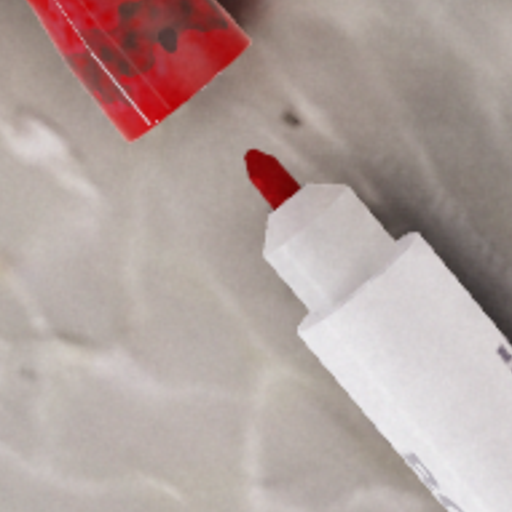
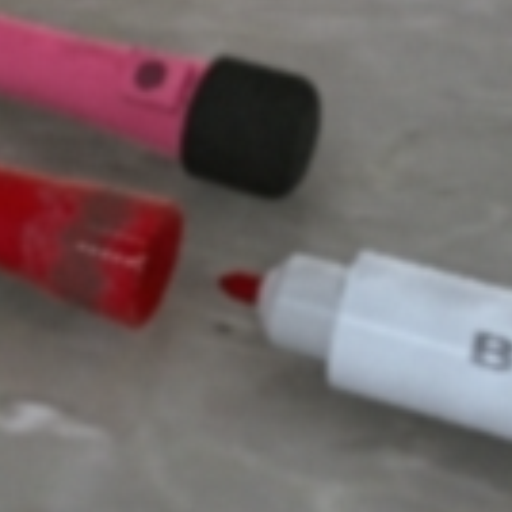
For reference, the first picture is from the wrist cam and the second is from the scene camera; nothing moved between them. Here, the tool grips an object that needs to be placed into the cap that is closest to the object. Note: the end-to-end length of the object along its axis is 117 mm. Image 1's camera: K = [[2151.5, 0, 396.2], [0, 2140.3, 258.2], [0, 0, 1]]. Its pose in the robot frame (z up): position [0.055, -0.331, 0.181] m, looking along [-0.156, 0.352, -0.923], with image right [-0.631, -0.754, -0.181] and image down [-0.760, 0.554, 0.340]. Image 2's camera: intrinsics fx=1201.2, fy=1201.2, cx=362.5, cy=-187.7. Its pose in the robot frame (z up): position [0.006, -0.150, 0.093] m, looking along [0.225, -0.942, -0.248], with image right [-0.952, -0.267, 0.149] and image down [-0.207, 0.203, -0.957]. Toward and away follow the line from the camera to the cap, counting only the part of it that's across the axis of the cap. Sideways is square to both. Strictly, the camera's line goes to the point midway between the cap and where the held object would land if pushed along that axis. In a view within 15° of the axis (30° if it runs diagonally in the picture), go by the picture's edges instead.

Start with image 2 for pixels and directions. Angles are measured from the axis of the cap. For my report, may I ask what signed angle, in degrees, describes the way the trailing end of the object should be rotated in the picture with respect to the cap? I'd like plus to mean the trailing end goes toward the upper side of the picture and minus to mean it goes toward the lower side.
-2°
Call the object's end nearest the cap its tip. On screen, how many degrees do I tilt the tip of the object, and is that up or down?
2°, up
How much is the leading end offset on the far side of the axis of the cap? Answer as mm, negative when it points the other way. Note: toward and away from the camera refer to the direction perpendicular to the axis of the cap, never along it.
+0.4
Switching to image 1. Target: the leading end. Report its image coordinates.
[247, 150]
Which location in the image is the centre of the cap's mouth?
[191, 93]
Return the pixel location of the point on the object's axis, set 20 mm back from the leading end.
[392, 324]
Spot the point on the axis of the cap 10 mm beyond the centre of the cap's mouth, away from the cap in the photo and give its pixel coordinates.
[265, 181]
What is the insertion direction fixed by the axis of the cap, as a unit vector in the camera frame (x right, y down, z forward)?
[-0.63, -0.76, -0.16]
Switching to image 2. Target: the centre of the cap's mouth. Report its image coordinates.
[158, 266]
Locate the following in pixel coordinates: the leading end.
[217, 279]
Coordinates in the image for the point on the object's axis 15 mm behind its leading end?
[346, 316]
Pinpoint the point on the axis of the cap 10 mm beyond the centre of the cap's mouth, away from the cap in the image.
[241, 293]
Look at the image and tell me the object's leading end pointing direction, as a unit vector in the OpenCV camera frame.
[-0.96, -0.18, 0.22]
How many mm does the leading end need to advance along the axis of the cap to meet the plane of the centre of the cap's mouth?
6.8 mm
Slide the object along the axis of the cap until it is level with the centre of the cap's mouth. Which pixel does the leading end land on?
[161, 261]
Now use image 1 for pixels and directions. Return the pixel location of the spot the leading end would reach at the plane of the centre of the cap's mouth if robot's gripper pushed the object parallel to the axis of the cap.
[196, 89]
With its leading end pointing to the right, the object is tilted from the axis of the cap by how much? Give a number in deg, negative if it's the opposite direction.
0
